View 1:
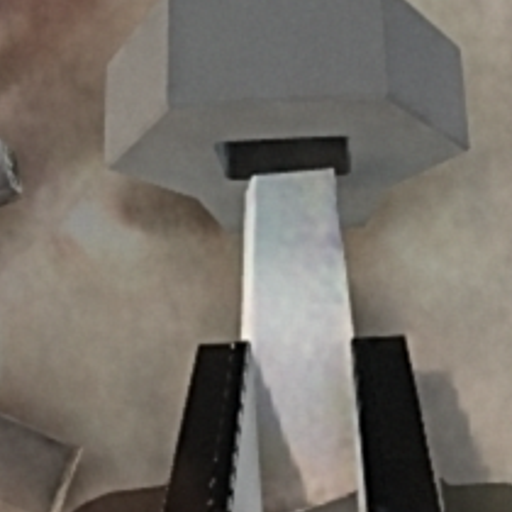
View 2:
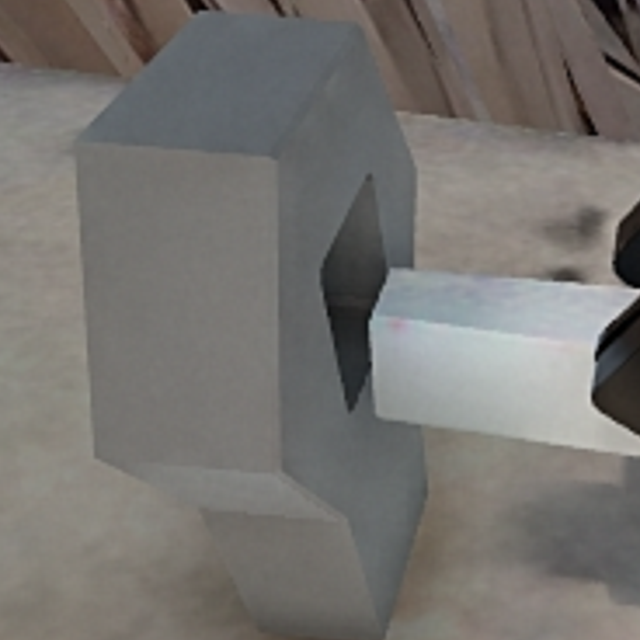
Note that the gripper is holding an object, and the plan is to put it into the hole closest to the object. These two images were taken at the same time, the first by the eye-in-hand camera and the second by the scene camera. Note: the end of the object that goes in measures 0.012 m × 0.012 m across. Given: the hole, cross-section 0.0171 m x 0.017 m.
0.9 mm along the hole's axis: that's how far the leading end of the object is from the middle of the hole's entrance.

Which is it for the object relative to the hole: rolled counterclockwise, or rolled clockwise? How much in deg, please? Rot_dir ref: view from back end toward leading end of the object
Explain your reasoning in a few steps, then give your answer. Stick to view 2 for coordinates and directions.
Across its leading end, its midline runs from (374, 286) to (380, 393)
Matched to the hole, that would run from (371, 292) to (383, 386)
So it's rolled about 10° clockwise
Answer: Clockwise, 10°
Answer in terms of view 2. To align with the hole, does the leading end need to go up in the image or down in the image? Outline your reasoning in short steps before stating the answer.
Leading end at (377, 341), hole at (360, 293)
Gap along the axis ≈ 0.9 mm
Pushed straight in, it lands at (368, 340)
Its miss has a component of 46.5 px down in the image
Scale that way ≈ 10.37 px/mm
Offset = 46.5 / 10.37 = 4.5 mm
Answer: Up
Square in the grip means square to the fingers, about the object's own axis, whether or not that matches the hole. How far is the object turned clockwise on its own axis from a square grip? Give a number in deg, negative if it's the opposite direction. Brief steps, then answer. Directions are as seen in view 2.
Across its leading end, its midline runs from (374, 286) to (380, 393)
Square in the fingers, that would run from (371, 292) to (383, 386)
So it's rolled about 11° clockwise
Answer: 11
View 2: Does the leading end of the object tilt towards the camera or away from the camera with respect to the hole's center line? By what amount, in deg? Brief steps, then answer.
If it were straight, the object would be seen about 74° from end-on
It's seen about 76° from end-on
Its back end leans 76 - 74 = 2° away from the camera, so its leading end points towards the camera
Answer: Towards, 2°
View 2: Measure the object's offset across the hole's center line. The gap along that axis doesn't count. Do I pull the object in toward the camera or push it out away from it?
Pull it in toward the camera, 3.7 mm.
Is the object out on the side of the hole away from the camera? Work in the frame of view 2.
Yes
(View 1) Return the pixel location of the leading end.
(288, 178)
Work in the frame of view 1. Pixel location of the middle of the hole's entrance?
(285, 159)
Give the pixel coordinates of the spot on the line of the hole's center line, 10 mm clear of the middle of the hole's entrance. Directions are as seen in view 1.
(288, 235)
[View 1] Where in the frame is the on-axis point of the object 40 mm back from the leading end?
(303, 480)
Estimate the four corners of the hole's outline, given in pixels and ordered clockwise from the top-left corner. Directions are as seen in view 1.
(211, 141), (353, 134), (350, 175), (227, 181)
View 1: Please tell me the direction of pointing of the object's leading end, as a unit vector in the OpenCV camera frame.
[-0.06, -0.98, 0.17]
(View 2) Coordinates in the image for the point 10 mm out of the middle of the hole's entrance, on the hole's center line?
(464, 302)
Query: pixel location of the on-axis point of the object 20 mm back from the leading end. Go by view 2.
(578, 363)
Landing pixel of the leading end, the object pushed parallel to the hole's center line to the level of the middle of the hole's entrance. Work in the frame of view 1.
(288, 172)
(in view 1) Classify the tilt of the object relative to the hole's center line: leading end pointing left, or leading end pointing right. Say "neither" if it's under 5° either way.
neither
